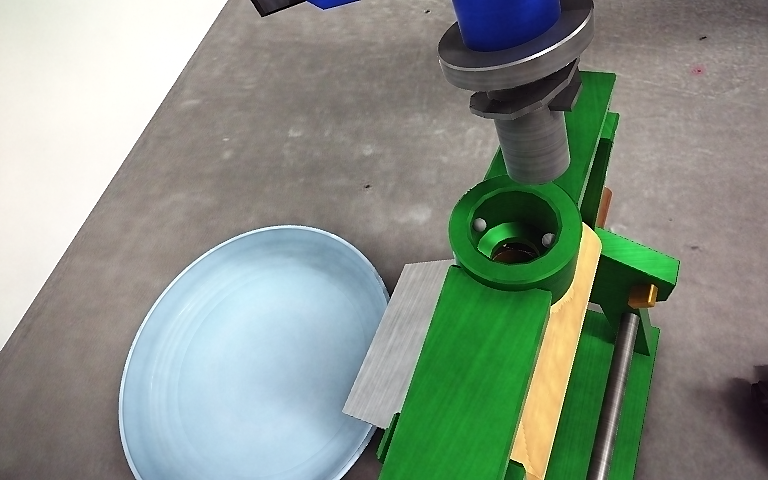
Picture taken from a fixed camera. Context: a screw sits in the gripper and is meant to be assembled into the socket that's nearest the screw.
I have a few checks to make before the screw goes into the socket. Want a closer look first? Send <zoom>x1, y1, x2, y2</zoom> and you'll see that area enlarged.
<zoom>310, 0, 750, 440</zoom>
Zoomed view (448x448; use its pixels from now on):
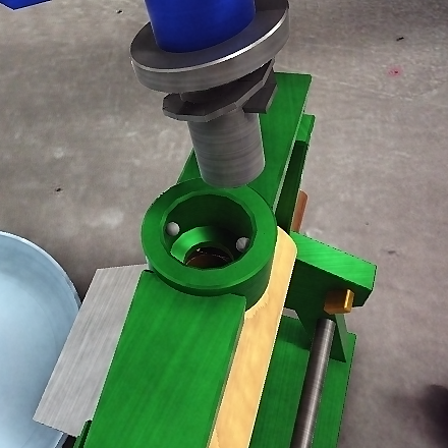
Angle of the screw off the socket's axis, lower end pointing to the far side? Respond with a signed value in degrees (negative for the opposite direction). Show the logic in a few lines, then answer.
Lower end at (233, 172)
30 mm back along its center line: (204, 27)
If it were straight, that would be at (235, 44)
The difference has a component of 26.1 px to the far side
At about 4.41 px/mm, that's 26.1 / 4.41 = 5.9 mm
Its tail end leans asin(5.9 / 30) = 11° that way, so its lower end points to the near side
=> -11
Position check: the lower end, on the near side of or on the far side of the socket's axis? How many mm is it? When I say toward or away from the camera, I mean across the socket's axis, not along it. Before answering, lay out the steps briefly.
Lower end at (233, 172), socket at (206, 228)
Gap along the axis ≈ 17.0 mm
Pushed straight in, it lands at (232, 219)
Its miss has a component of 8.0 px to the far side
Scale that way ≈ 3.75 px/mm
Offset = 8.0 / 3.75 = 2.1 mm
=> far side, 2.1 mm
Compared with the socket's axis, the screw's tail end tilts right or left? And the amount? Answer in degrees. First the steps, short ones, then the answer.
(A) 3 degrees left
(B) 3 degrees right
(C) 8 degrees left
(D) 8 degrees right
Lower end at (233, 172)
30 mm back along its center line: (204, 27)
If it were straight, that would be at (235, 44)
The difference has a component of 31.1 px left
At about 7.06 px/mm, that's 31.1 / 7.06 = 4.4 mm
Its tail end leans asin(4.4 / 30) = 8° that way, so its lower end points right
=> C
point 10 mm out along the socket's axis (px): (205, 203)
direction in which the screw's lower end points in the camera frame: [0.37, 0.65, 0.67]
